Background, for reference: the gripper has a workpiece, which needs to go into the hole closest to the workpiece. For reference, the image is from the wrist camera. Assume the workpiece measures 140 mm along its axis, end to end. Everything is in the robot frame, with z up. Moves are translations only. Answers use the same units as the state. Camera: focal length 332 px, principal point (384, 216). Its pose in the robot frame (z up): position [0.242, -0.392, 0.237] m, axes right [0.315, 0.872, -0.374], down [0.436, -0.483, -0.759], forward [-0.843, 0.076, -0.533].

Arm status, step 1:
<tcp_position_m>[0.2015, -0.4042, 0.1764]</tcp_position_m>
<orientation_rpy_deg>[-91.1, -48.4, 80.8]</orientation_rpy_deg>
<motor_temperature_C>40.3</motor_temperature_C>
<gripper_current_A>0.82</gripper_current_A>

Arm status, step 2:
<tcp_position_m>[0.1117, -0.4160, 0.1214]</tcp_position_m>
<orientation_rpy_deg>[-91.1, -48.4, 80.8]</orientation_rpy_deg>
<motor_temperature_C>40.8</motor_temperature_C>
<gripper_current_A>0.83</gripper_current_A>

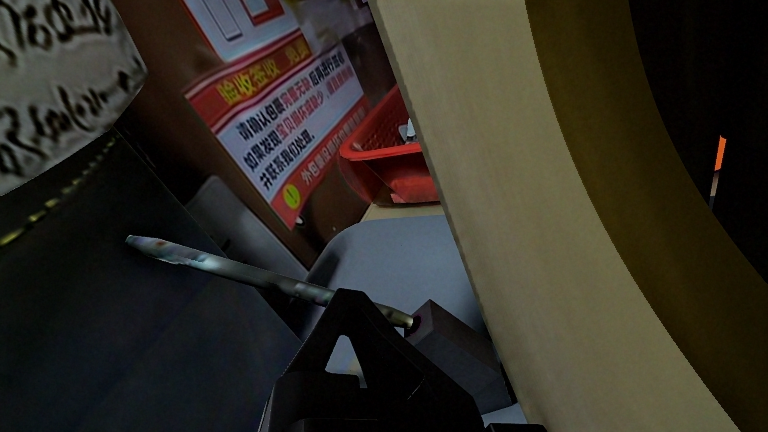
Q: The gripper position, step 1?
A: [0.2015, -0.4042, 0.1764]

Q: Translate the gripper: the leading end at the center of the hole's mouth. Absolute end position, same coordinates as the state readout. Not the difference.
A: [0.1101, -0.4149, 0.1167]

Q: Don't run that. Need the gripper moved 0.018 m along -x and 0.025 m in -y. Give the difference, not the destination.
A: [-0.0180, -0.0250, 0.0000]
